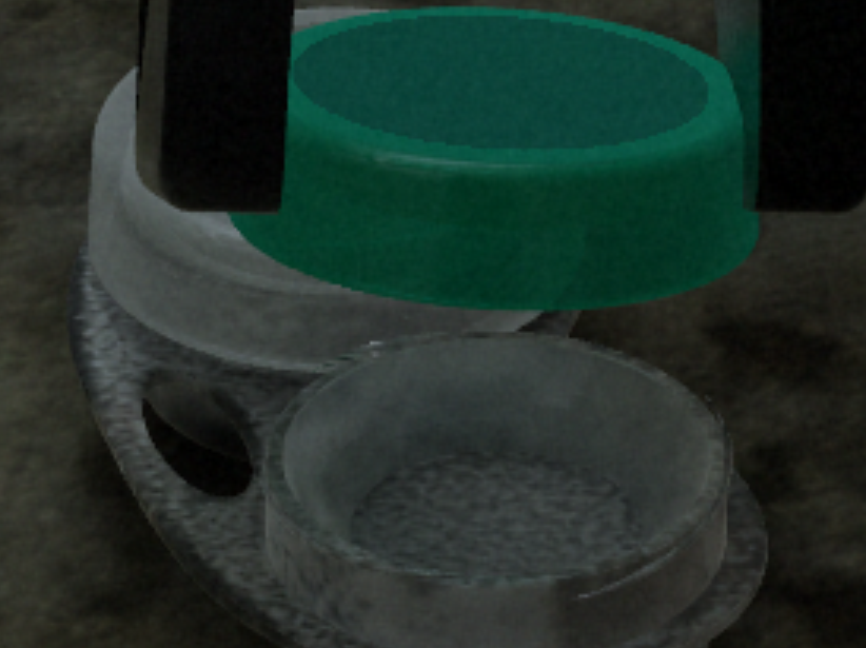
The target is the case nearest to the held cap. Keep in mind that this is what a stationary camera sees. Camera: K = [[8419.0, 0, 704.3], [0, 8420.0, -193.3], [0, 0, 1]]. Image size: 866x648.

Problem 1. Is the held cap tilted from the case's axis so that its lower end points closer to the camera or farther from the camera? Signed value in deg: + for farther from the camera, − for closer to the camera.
-12
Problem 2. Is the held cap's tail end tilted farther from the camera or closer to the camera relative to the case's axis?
farther
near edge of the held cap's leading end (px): (495, 312)
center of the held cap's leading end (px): (492, 221)
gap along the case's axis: 1.51 cm
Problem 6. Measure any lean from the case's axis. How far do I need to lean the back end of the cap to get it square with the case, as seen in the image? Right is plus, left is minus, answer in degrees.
-3°
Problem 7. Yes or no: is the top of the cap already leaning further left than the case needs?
no
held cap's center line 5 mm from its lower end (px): (497, 140)
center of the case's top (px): (496, 452)
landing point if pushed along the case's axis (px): (491, 436)
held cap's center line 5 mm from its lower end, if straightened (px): (493, 147)
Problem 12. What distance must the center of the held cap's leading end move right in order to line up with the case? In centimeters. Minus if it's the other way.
+0.03
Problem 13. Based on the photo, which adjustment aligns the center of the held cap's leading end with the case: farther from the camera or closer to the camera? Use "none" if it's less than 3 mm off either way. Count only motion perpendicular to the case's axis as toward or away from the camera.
none
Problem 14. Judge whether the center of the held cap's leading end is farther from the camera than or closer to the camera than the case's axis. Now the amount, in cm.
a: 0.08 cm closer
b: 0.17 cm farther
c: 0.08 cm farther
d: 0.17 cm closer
b
